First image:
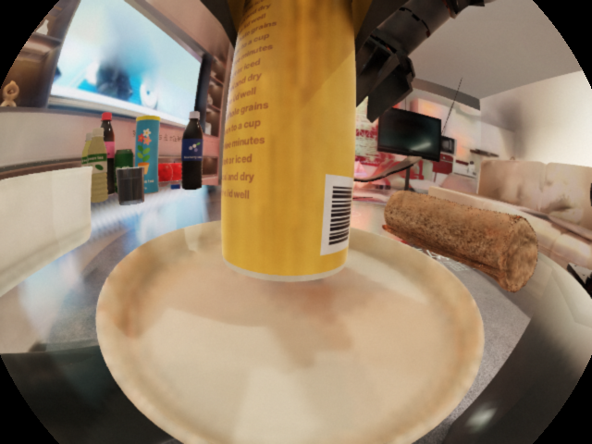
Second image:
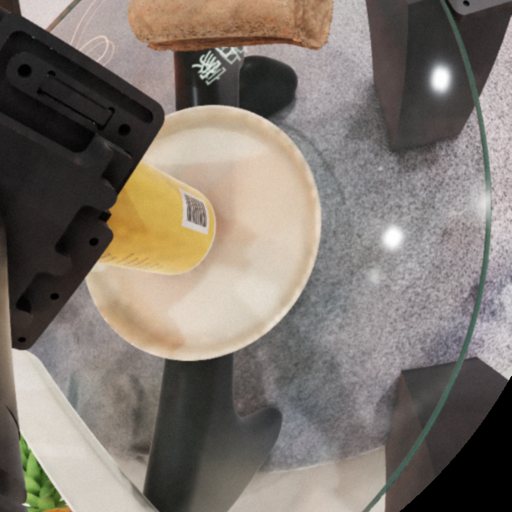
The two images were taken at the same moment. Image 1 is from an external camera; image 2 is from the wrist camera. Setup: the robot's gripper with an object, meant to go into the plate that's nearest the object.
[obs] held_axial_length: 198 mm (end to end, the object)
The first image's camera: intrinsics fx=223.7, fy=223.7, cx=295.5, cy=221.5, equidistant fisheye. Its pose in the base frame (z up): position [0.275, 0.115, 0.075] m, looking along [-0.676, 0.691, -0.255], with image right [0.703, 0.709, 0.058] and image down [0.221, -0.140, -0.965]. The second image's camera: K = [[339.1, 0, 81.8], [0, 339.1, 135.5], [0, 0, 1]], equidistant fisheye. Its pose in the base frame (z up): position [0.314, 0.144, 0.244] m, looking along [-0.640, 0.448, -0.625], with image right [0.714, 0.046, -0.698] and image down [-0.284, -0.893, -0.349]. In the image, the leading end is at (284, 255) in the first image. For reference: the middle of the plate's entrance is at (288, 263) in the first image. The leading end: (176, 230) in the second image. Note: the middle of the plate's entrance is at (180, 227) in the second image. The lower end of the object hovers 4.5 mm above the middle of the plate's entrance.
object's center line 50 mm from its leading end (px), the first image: (288, 160)
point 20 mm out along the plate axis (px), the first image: (290, 227)
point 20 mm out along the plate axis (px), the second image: (166, 223)
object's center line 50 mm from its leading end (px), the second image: (132, 215)
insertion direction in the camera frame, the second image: [0.70, 0.35, 0.62]
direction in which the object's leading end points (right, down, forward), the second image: [0.74, 0.38, 0.55]
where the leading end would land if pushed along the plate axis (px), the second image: (179, 231)
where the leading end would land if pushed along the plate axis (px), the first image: (284, 263)

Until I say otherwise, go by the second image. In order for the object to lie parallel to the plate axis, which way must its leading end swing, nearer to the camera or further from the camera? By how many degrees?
further, 5 deg

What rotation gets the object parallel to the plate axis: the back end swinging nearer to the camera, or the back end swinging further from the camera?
nearer

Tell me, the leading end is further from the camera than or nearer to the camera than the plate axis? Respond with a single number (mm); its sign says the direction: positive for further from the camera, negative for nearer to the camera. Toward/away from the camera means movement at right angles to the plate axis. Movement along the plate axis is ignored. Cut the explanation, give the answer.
0
